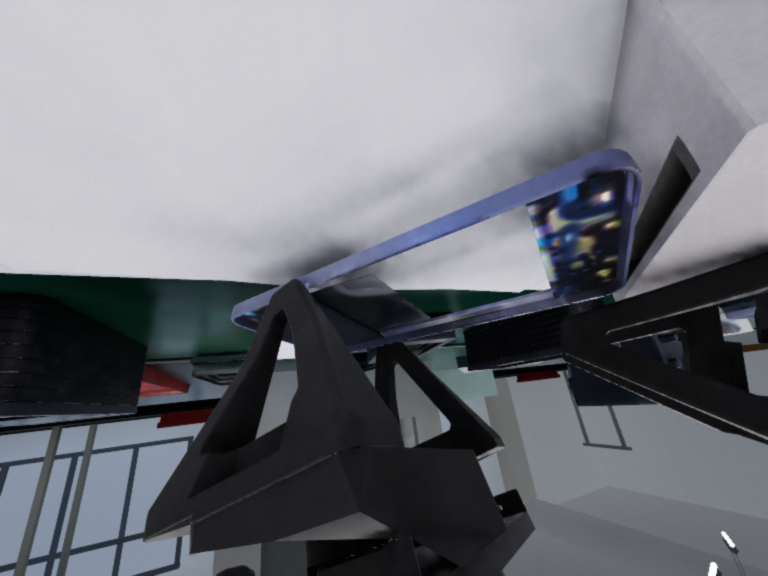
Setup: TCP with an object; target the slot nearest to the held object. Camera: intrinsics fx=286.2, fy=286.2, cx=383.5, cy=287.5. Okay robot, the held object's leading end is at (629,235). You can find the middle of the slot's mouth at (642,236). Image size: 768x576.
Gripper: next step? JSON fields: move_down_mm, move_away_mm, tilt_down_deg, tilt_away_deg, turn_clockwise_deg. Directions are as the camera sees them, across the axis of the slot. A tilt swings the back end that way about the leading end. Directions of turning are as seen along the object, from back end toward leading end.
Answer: {"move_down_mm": 1.7, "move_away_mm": 0.3, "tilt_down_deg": 0, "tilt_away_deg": -1, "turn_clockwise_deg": 11}
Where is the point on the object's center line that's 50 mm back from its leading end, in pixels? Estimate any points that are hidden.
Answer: (477,279)
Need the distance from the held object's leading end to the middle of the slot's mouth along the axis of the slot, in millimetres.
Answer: 3.0 mm
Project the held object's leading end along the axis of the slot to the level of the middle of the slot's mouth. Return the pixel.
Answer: (640,231)
